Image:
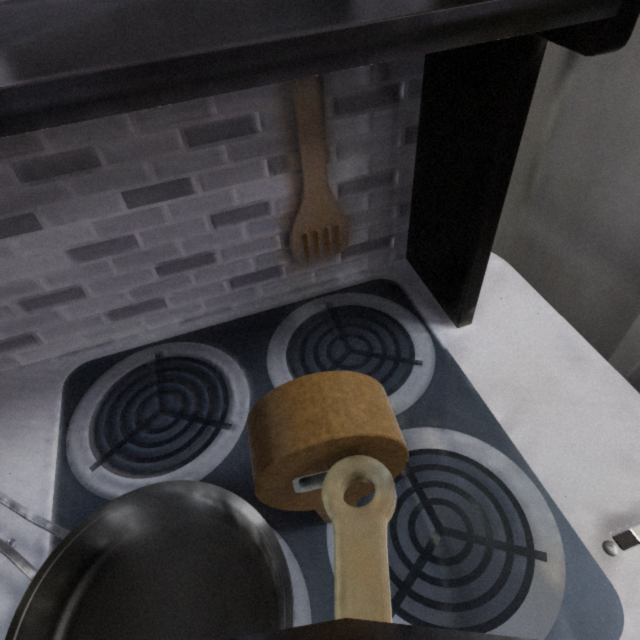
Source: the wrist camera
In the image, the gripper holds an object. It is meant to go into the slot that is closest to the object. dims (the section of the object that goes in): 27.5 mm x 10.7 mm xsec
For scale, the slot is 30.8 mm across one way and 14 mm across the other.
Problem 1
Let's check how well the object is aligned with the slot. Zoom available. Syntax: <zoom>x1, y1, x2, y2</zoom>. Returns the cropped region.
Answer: <zoom>150, 310, 480, 640</zoom>
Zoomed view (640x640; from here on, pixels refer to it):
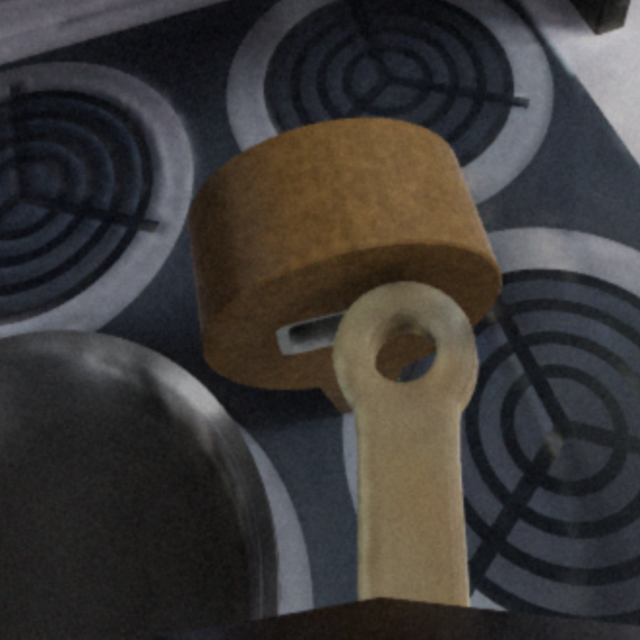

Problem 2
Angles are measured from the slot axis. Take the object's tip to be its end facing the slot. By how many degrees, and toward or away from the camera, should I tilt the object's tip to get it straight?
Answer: 3 degrees, toward the camera.

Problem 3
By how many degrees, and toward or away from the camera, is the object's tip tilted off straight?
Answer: 3 degrees, away from the camera.

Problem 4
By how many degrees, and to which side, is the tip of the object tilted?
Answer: 14° to the right

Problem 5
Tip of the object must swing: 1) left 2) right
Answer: 1

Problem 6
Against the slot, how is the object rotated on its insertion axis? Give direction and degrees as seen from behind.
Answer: Anticlockwise 7°

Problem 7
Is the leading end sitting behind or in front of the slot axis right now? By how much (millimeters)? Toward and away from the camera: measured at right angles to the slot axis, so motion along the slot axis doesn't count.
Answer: In front, 20.2 mm

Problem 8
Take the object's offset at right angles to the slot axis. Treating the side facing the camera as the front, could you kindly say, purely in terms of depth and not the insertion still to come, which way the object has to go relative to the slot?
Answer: Toward the back
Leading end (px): (403, 289)
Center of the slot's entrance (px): (356, 324)
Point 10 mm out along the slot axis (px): (367, 367)
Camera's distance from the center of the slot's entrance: 20.5 cm
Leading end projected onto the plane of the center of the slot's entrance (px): (398, 270)
